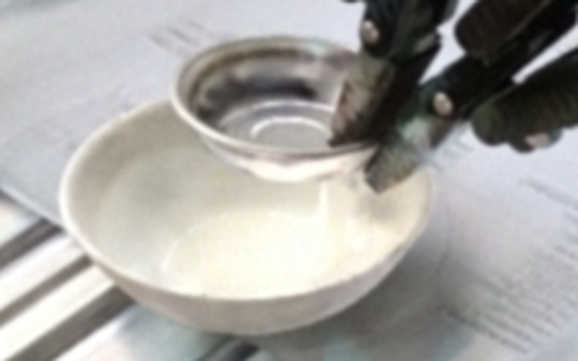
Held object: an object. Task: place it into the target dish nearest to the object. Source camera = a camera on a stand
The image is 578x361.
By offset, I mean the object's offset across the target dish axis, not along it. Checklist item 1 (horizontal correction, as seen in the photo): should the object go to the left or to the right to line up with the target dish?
Left
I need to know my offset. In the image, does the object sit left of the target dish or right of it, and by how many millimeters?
Right of it, 12 mm
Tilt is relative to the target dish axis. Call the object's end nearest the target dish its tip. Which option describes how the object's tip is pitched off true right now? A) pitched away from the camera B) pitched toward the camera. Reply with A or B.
B
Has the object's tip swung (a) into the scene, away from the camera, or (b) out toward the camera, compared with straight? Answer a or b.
b
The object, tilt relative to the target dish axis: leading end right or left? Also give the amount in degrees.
4° left
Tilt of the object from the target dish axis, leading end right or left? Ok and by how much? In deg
4° left
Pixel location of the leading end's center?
(291, 140)
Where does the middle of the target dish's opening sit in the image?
(248, 184)
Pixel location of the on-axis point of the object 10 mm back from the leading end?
(293, 108)
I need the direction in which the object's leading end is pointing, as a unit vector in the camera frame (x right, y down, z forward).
[-0.11, 0.84, 0.53]
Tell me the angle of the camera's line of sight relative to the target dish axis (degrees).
54
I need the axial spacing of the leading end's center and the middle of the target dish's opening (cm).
1.4
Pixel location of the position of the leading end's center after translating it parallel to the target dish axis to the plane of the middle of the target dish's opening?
(292, 184)
